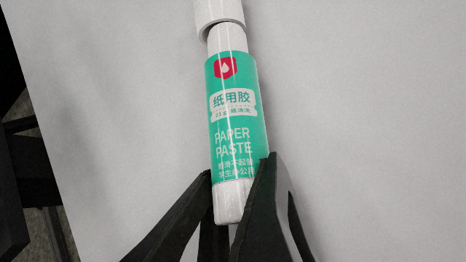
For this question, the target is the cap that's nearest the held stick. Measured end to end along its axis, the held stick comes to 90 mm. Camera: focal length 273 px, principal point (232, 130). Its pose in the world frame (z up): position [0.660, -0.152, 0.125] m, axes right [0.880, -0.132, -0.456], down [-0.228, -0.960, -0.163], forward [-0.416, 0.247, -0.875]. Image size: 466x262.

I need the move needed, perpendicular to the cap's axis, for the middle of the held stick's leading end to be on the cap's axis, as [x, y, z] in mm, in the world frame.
[-3.1, -0.1, -2.0]
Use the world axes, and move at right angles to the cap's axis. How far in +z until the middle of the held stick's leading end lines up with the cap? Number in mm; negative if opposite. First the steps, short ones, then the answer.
Move right ≈ -2.0 mm, along [0.92, 0.02, -0.40]
Move away from the camera ≈ 3.1 mm, along [-0.40, -0.01, -0.92]
z: -2.0 × -0.4 + 3.1 × -0.92 = -2.1 mm
Final answer: -2.1
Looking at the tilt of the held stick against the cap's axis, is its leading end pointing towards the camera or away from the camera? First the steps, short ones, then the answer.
If it were straight, the held stick would be seen about 56° from end-on
It's seen about 50° from end-on
Its tail end leans 56 - 50 = 6° towards the camera, so its leading end points away from the camera
Final answer: away
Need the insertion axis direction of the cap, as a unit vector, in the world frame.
[-0.02, 1.00, 0.00]
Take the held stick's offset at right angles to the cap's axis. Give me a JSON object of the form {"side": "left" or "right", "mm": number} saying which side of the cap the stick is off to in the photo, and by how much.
{"side": "right", "mm": 2.0}
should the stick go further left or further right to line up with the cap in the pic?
further left
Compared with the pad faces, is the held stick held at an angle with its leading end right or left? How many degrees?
right, 1 deg
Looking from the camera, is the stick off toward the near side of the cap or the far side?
Near side
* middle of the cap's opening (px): (222, 34)
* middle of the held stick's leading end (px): (226, 34)
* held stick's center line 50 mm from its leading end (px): (236, 126)
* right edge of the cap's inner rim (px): (242, 31)
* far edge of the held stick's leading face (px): (227, 45)
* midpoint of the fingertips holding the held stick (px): (242, 172)
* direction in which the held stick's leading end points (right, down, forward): [-0.10, -0.93, 0.36]
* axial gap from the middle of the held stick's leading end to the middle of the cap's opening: 2.5 mm
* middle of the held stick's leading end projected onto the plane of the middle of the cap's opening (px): (225, 30)
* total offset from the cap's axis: 3.7 mm
